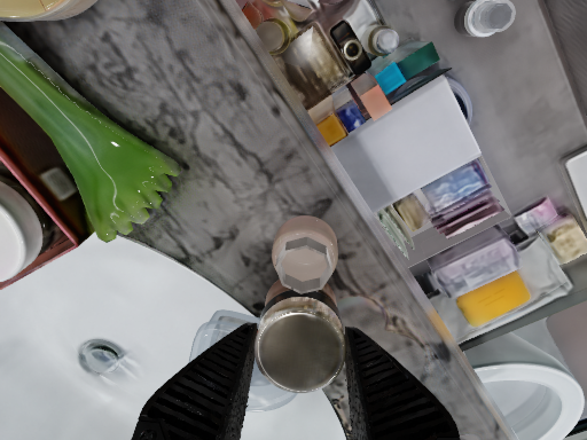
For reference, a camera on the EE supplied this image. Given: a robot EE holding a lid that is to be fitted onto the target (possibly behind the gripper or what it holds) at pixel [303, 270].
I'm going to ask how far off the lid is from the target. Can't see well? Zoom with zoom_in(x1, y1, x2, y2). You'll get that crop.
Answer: zoom_in(160, 190, 400, 430)
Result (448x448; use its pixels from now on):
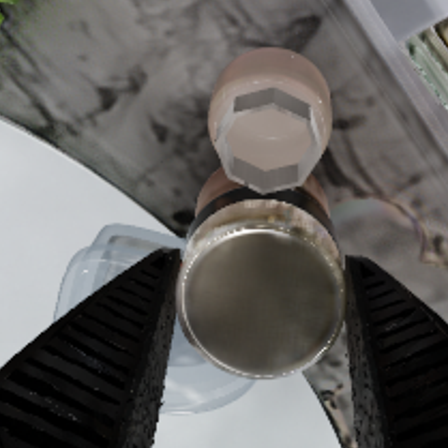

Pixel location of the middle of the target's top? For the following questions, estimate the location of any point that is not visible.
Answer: (267, 150)

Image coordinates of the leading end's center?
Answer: (262, 273)

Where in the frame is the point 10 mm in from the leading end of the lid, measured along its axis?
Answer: (260, 296)

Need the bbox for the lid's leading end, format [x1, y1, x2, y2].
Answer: [182, 197, 342, 346]

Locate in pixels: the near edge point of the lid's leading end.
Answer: (266, 197)

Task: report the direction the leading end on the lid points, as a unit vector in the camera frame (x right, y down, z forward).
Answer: [0.04, -0.17, 0.98]

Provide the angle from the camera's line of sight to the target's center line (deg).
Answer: 32

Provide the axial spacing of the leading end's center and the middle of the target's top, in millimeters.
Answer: 46.7

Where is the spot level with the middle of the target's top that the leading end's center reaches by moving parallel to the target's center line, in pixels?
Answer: (269, 155)

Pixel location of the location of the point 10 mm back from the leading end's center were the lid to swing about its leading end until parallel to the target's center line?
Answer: (259, 307)

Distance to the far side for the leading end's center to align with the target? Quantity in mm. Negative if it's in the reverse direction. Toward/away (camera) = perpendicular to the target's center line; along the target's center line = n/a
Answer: -1.6

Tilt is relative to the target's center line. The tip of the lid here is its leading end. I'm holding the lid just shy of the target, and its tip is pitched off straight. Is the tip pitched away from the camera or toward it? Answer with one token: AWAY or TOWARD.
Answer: AWAY

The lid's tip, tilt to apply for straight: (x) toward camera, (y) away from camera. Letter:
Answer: x
